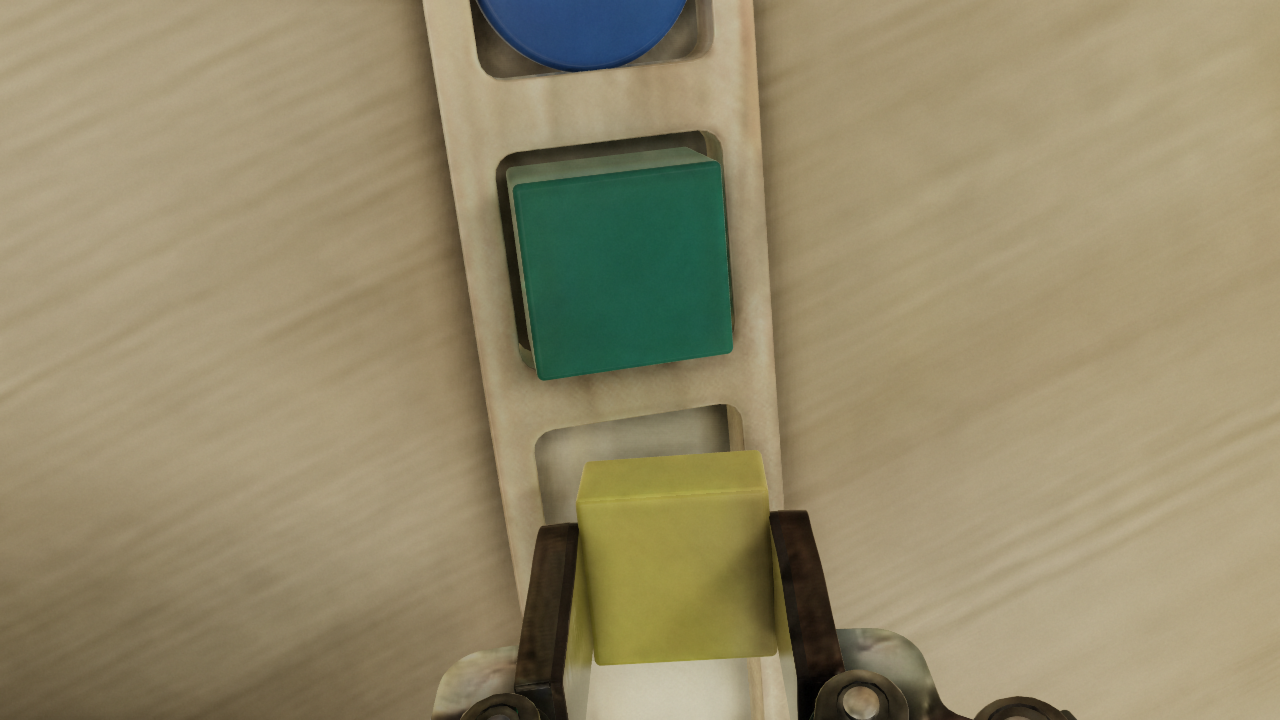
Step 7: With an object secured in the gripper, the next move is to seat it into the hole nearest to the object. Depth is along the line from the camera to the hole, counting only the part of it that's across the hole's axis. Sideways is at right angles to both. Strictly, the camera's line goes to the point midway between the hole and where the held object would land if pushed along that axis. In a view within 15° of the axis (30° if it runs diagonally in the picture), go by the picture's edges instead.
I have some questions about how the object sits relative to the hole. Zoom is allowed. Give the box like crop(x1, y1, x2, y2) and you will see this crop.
crop(360, 190, 880, 710)
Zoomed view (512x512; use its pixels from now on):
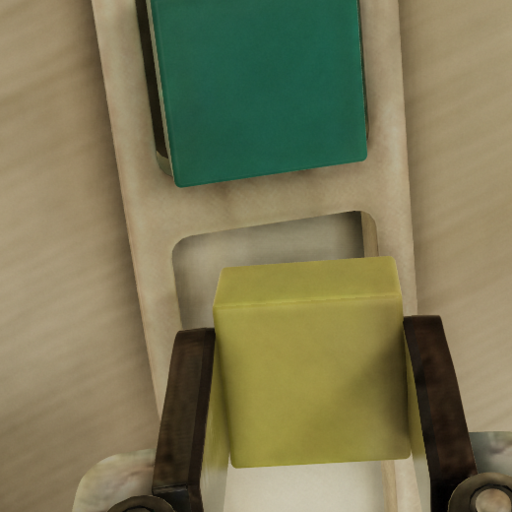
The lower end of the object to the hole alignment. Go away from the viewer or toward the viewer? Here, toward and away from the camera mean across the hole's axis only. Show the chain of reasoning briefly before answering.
Leading end at [313, 338], hole at [283, 315]
Gap along the axis ≈ 10.2 mm
Pushed straight in, it lands at [303, 314]
Its miss has a component of 7.0 px away from the viewer
Scale that way ≈ 4.55 px/mm
Offset = 7.0 / 4.55 = 1.5 mm
Answer: toward
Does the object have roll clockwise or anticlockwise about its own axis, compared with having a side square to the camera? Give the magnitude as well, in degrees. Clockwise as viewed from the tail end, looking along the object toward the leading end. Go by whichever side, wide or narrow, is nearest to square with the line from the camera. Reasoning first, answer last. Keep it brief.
Across its leading end, its midline runs from [229, 344] to [399, 333]
Square to the camera, that would run from [228, 337] to [399, 339]
So it's rolled about 5° anticlockwise
Answer: anticlockwise, 5 degrees
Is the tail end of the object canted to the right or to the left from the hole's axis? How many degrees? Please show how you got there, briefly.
Leading end at [313, 338]
10 mm back along its center line: [313, 365]
If it were straight, that would be at [325, 364]
The difference has a component of 11.2 px to the left
At about 5.66 px/mm, that's 11.2 / 5.66 = 2.0 mm
Its tail end leans asin(2.0 / 10) = 12° that way, so its leading end points to the right
Answer: left, 12 degrees
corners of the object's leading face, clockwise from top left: [220, 265], [394, 253], [403, 409], [238, 418]
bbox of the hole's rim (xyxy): [168, 206, 388, 420]
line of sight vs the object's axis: 28 degrees
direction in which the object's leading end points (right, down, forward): [0.04, -0.31, 0.95]
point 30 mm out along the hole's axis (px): [315, 394]
